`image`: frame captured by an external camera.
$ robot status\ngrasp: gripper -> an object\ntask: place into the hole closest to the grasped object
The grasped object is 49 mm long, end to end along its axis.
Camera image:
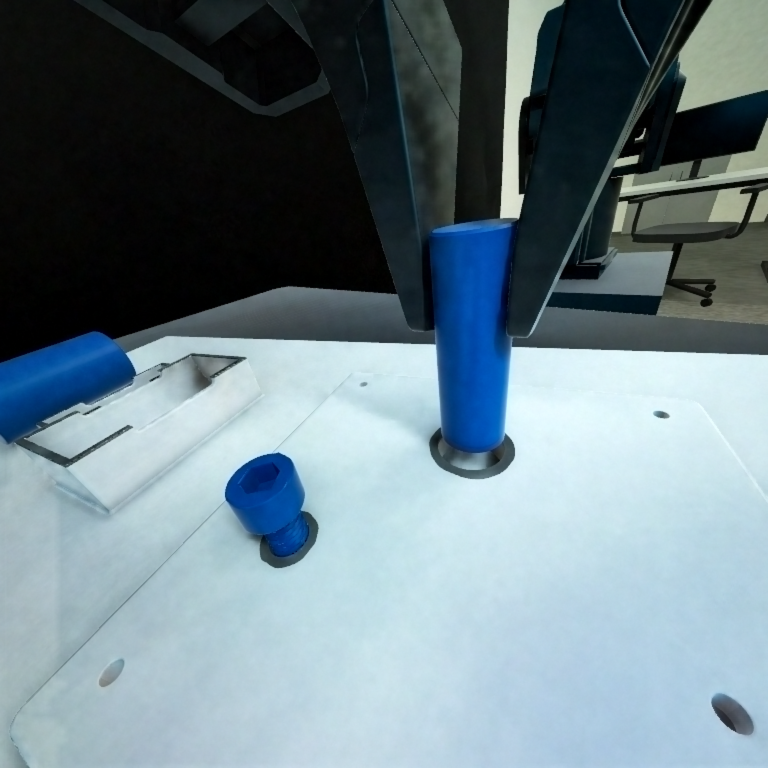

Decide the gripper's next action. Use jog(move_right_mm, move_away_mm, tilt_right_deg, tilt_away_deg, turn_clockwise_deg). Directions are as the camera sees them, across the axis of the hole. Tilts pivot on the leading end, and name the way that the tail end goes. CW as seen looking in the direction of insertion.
jog(-0.5, -1.7, 0, 0, 0)

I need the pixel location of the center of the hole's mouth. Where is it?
(470, 445)

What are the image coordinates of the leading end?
(472, 432)

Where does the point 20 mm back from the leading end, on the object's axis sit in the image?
(472, 367)

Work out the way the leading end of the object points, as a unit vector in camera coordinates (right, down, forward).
[0.15, 0.84, 0.51]

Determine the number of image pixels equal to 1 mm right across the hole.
3.9

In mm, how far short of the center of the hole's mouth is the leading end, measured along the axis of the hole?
3.0 mm

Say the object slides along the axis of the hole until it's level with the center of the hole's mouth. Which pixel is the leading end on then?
(472, 441)

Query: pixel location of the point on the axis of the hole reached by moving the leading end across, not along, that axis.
(470, 436)
